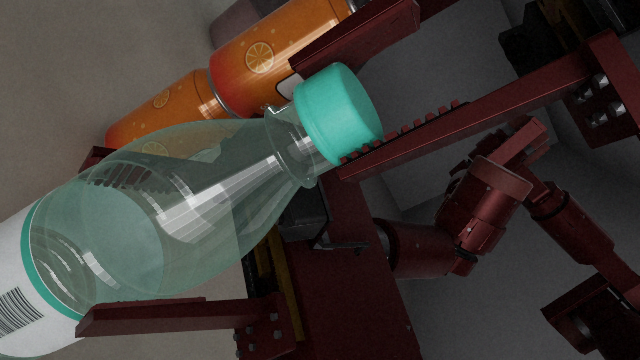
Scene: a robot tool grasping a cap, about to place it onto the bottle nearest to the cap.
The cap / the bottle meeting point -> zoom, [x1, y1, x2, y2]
[240, 50, 420, 230]
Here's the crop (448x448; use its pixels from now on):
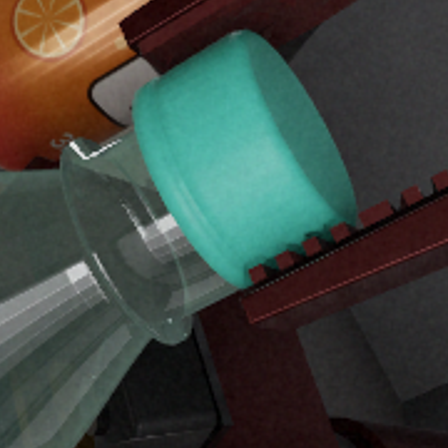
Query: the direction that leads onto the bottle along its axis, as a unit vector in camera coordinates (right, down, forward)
[-0.86, 0.43, 0.29]
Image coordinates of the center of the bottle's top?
(136, 237)
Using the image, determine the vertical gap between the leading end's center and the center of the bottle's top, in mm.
12.4
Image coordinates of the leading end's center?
(202, 187)
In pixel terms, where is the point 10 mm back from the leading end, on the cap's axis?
(260, 153)
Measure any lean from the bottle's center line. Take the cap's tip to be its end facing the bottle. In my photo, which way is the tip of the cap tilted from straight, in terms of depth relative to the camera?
Away from the camera
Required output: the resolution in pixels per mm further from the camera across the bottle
2.1
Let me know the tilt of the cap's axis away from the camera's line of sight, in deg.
72
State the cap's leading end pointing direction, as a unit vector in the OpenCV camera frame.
[-0.82, 0.43, 0.38]
